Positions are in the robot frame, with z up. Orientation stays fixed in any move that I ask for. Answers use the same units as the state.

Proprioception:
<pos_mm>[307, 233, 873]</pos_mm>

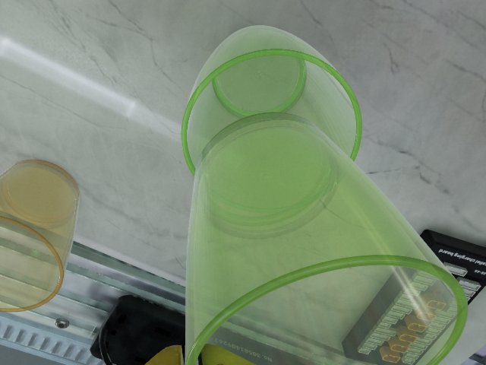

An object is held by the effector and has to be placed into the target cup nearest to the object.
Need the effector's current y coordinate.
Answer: 233 mm
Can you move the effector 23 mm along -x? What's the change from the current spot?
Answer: [-23, 0, 0]
